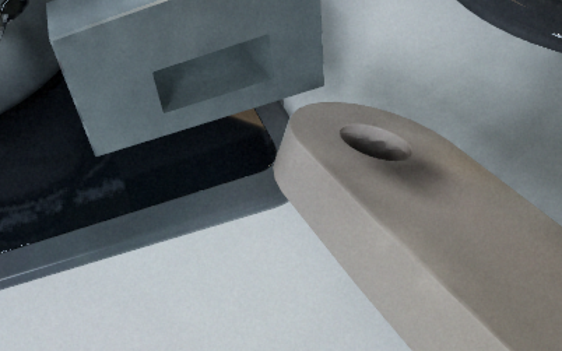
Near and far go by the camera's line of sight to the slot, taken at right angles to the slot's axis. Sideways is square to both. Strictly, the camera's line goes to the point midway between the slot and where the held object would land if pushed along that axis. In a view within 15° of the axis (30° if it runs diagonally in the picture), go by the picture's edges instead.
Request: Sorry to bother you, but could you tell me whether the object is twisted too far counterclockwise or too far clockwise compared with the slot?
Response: Clockwise
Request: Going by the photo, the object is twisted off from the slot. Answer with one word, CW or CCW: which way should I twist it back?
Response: CCW
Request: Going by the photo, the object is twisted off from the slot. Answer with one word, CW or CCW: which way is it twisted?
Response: CW
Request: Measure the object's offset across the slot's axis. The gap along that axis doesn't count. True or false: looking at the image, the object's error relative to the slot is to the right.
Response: True
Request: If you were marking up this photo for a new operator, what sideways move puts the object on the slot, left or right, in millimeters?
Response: Left, 7.0 mm
